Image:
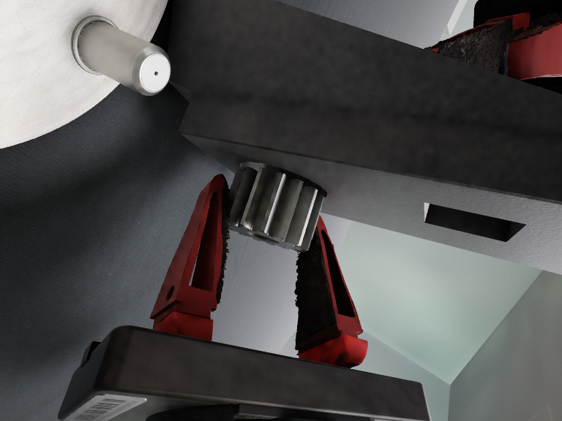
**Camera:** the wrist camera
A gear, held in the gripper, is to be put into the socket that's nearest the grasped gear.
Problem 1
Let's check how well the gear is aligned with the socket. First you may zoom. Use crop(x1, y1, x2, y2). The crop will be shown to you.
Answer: crop(160, 120, 350, 310)
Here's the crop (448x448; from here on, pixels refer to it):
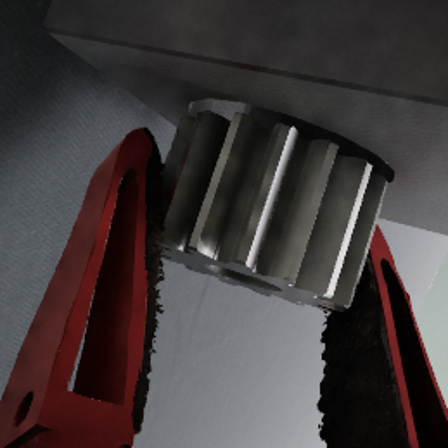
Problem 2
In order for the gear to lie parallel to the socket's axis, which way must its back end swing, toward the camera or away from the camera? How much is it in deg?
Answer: 2.9° away
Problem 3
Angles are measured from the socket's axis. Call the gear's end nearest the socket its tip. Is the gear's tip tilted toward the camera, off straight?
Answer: No.
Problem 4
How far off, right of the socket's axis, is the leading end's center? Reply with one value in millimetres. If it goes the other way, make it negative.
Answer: -1
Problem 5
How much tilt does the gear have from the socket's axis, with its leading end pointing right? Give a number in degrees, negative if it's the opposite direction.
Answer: -1.0
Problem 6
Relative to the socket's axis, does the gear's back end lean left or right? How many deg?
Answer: 1.0° right
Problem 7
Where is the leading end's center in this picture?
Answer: (283, 156)
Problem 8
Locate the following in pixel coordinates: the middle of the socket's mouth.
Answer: (291, 145)
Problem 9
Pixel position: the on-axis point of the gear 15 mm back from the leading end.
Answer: (259, 227)
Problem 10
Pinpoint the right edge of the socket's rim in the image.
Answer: (393, 181)
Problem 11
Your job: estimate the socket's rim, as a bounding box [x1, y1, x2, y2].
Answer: [189, 99, 394, 185]
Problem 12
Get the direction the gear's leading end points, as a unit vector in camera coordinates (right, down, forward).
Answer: [0.30, -0.93, 0.19]
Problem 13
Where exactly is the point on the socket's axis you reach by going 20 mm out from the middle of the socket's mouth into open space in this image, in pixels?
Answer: (257, 239)
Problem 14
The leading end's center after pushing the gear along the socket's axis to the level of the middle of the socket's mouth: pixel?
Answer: (288, 141)
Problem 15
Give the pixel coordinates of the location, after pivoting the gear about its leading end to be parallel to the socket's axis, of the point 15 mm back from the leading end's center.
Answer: (258, 227)
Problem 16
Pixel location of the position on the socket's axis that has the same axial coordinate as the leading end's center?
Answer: (286, 159)
